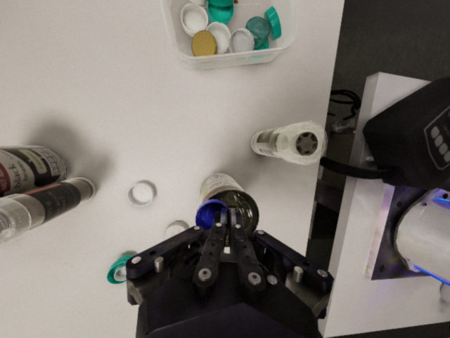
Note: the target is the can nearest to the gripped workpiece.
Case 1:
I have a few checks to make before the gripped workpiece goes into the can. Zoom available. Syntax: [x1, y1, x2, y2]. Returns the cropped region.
[150, 150, 320, 320]
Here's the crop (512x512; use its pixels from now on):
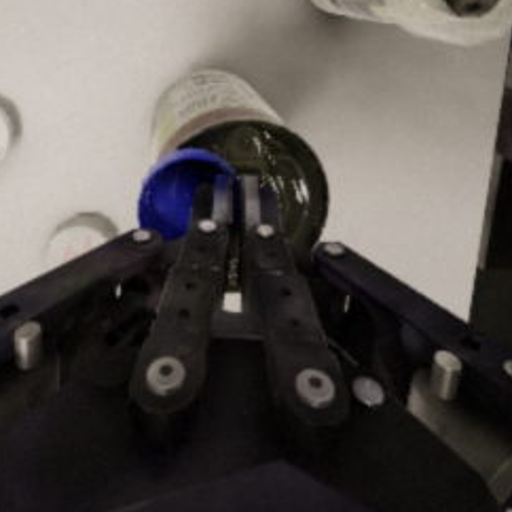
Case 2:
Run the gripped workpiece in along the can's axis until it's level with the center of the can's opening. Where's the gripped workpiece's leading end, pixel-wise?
(189, 192)
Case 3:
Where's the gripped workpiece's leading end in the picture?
(189, 194)
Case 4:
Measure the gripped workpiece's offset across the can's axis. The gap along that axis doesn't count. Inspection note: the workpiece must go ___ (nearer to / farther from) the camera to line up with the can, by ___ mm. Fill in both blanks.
Farther from, 14 mm
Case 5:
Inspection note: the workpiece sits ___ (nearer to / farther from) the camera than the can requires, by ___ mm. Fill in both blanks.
Nearer to, 14 mm
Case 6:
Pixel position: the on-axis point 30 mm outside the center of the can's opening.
(257, 250)
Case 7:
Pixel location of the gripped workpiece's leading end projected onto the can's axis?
(241, 210)
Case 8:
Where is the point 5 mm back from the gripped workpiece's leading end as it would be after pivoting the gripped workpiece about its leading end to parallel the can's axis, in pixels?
(190, 200)
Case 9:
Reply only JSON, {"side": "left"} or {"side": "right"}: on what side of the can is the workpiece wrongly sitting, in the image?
{"side": "left"}
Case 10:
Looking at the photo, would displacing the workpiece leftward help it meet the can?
No
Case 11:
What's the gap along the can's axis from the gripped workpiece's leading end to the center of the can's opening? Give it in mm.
2 mm
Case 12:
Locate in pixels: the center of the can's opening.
(241, 208)
